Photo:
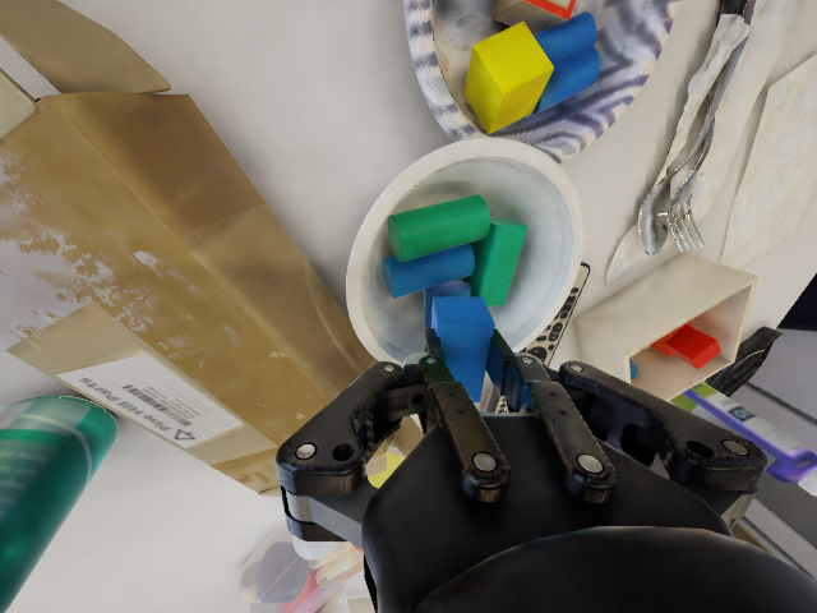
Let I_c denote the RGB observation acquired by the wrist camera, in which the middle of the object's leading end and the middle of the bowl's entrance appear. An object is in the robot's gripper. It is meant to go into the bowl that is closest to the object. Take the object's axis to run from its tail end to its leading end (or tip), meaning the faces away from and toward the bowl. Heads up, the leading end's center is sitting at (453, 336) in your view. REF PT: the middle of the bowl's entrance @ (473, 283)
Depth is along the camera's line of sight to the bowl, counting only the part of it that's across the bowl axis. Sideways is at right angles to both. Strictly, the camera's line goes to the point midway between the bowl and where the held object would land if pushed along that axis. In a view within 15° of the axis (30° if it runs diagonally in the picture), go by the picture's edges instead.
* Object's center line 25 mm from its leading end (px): (459, 362)
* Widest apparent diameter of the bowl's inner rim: 236 px
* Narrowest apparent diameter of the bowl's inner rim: 184 px
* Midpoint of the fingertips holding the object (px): (459, 342)
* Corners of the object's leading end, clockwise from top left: (432, 296), (482, 296), (470, 370), (428, 370)
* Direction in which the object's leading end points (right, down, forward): [-0.02, -0.51, 0.86]
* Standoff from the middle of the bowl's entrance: 4.0 mm
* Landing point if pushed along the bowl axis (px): (450, 333)
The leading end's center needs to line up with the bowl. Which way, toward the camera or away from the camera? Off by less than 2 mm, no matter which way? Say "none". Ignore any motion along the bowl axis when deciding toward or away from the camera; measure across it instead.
Toward
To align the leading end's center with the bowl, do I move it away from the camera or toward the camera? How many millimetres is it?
Toward, 19.6 mm
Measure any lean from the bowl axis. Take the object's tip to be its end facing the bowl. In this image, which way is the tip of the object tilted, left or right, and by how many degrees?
Right, 12 degrees
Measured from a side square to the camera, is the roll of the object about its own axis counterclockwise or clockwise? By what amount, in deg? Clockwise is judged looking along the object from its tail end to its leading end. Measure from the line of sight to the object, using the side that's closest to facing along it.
Clockwise, 17°
